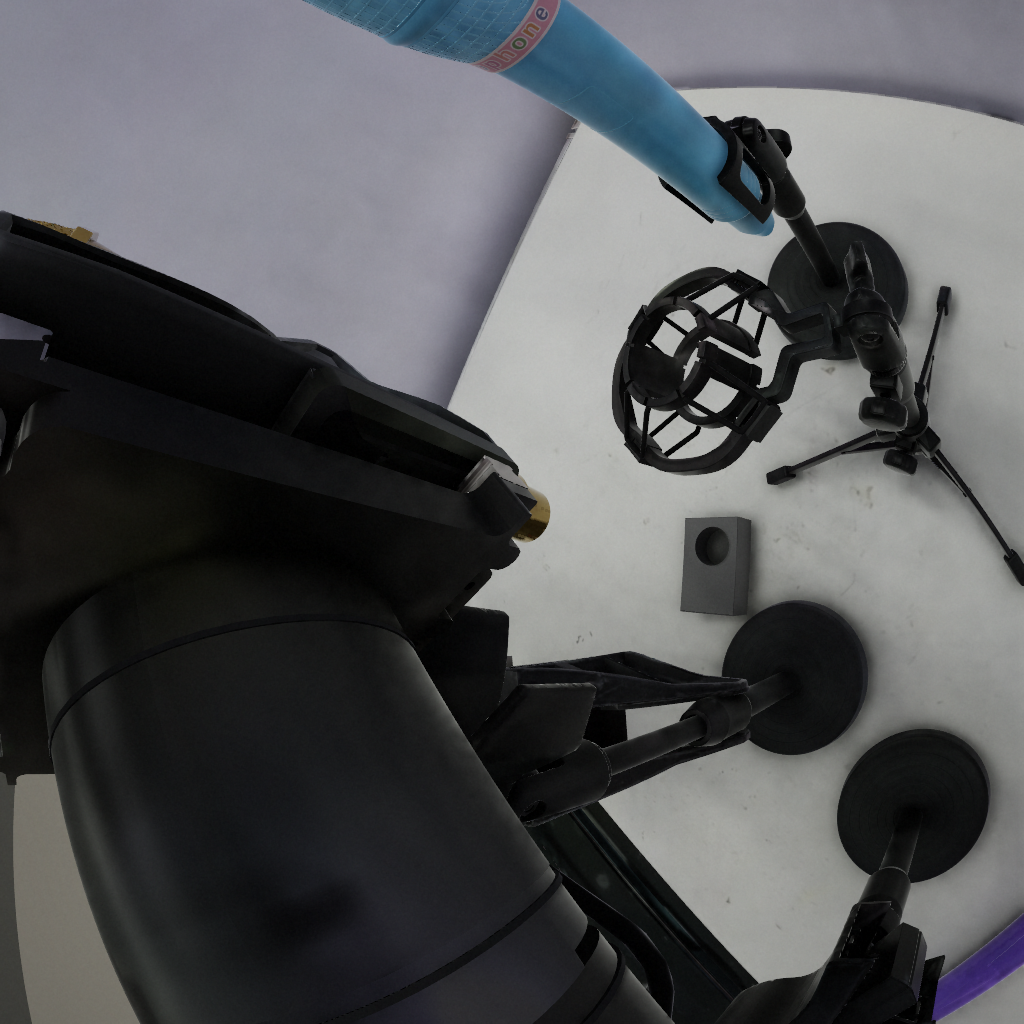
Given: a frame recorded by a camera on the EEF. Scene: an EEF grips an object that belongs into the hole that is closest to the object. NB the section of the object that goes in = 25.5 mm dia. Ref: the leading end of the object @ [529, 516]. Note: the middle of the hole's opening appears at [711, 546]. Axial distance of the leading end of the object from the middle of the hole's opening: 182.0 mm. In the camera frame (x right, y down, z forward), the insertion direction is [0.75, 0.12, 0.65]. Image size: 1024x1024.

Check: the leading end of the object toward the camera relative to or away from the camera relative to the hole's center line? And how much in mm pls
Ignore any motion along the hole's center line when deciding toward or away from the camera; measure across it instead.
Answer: Away, 2 mm
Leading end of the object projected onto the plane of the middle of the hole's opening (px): [710, 544]
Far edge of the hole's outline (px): [695, 543]
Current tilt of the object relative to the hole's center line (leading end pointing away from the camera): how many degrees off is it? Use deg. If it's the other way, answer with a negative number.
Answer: 9.3
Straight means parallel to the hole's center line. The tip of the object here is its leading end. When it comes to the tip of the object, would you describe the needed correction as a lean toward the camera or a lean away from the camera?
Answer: Toward
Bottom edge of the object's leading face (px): [522, 543]
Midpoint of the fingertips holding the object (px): [266, 390]
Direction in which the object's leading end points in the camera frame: [0.61, 0.25, 0.75]
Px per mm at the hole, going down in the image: 1.4
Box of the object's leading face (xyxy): [507, 490, 551, 543]
